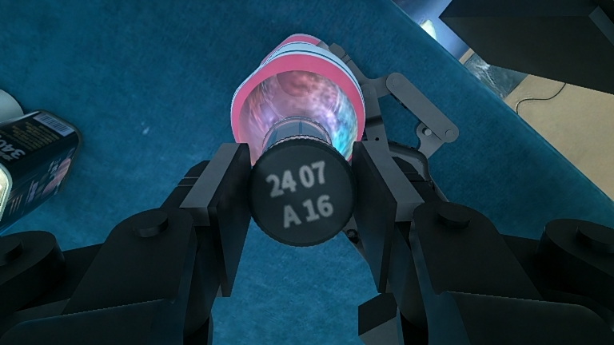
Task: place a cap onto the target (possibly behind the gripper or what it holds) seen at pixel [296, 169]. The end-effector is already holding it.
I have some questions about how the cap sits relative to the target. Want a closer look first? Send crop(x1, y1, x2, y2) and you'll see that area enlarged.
crop(260, 120, 400, 260)
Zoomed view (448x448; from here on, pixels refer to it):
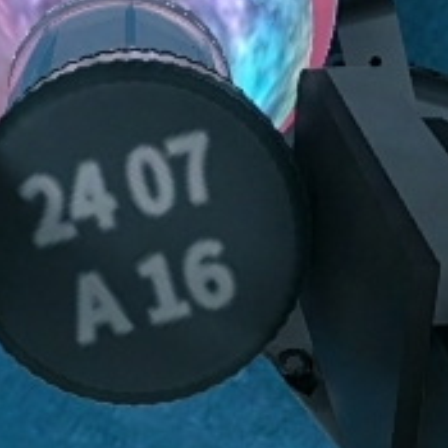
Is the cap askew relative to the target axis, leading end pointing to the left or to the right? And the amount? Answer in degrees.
0 degrees
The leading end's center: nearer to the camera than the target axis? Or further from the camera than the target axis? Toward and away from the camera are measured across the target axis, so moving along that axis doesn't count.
further
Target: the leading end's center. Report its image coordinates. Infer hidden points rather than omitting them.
[134, 200]
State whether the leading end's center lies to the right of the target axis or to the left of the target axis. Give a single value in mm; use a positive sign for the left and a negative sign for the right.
-2
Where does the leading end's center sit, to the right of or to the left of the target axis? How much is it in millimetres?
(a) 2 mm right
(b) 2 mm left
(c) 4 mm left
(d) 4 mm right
a
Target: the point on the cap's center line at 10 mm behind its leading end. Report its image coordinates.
[134, 220]
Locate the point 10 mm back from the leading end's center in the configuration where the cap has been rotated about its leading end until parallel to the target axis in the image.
[134, 251]
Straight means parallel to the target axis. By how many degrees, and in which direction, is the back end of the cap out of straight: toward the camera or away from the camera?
18°, toward the camera
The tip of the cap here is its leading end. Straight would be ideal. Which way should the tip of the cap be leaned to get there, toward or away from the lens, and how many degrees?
Toward the lens, 18°
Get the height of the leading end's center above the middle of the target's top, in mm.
6
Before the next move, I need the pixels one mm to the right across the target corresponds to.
9.5
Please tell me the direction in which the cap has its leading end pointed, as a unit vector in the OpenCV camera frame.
[-0.02, -0.15, 0.99]
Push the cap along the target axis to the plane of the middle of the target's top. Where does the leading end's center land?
[133, 175]
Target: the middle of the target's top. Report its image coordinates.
[118, 158]
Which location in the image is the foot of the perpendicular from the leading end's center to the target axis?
[118, 182]
